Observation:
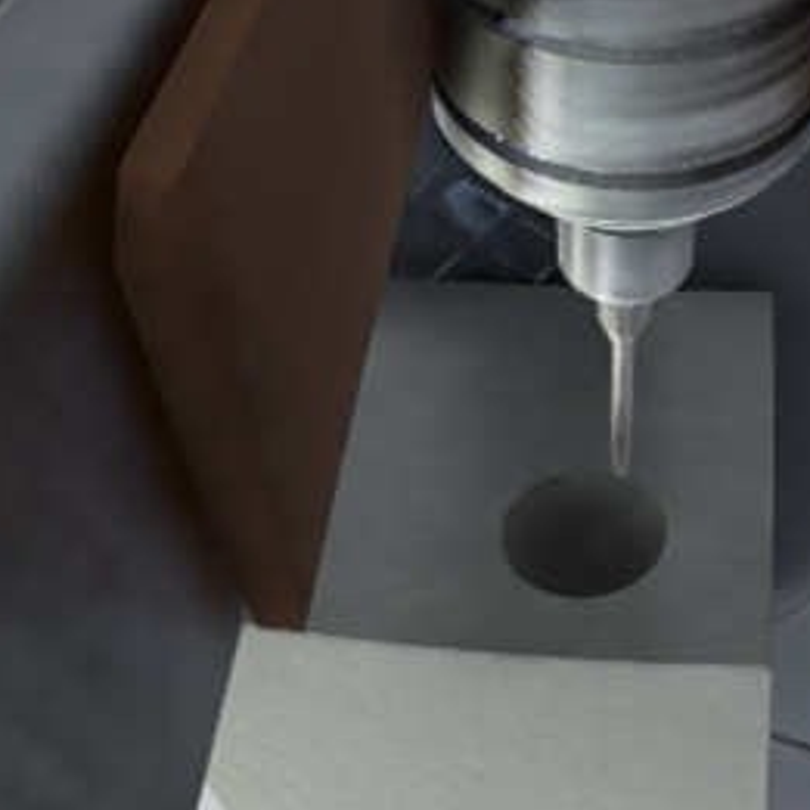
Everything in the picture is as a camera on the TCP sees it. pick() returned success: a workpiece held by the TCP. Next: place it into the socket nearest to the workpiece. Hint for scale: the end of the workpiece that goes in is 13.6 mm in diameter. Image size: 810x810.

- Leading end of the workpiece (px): (620, 474)
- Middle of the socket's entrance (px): (583, 532)
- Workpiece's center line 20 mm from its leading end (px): (623, 323)
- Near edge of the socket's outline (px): (589, 598)
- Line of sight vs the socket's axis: 36.6°
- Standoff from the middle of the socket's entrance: 6.3 mm
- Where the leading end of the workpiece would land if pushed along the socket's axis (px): (623, 518)
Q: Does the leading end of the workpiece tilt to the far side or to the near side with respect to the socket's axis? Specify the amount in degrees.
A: 4.4° to the far side
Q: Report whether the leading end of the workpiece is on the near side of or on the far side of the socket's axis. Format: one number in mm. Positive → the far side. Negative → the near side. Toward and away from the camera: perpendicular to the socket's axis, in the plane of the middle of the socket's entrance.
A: 1.2
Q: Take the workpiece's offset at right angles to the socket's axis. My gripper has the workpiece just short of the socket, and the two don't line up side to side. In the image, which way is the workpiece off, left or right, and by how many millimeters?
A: Right, 3.6 mm
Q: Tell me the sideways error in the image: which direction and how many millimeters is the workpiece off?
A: Right, 3.6 mm
